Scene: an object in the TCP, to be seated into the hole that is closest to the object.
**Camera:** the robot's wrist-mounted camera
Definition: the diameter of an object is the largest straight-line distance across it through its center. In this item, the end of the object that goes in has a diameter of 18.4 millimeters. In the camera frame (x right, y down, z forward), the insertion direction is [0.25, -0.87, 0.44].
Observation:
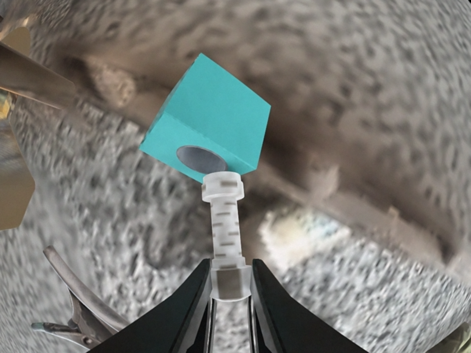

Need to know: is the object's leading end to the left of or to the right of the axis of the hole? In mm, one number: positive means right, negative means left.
11.0
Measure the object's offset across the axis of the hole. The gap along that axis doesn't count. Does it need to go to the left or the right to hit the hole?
left
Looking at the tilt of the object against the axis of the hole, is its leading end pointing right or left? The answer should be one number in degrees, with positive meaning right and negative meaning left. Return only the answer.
-21
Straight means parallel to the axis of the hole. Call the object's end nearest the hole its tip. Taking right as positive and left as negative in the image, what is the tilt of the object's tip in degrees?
-21°
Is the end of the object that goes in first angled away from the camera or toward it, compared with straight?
toward
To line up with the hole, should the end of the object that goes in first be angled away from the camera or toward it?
away
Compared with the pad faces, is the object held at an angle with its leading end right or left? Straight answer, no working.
Left
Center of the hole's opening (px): (201, 161)
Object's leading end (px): (221, 176)
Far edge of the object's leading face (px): (218, 182)
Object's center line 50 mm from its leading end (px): (231, 289)
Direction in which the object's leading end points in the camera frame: [-0.09, -0.95, 0.31]
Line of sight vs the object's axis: 72°
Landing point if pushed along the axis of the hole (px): (224, 167)
